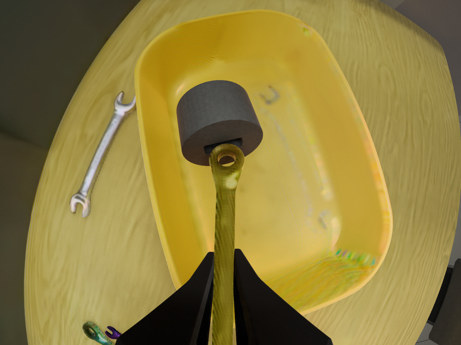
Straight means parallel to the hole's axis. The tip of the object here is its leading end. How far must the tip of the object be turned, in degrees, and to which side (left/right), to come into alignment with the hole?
14 degrees, left
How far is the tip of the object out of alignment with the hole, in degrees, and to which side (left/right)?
14 degrees, right
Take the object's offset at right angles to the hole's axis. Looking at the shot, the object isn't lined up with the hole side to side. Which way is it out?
Right
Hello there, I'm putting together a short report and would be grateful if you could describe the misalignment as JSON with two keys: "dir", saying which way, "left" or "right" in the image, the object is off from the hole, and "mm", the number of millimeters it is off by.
{"dir": "right", "mm": 3}
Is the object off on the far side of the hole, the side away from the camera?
No
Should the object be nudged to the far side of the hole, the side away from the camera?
Yes
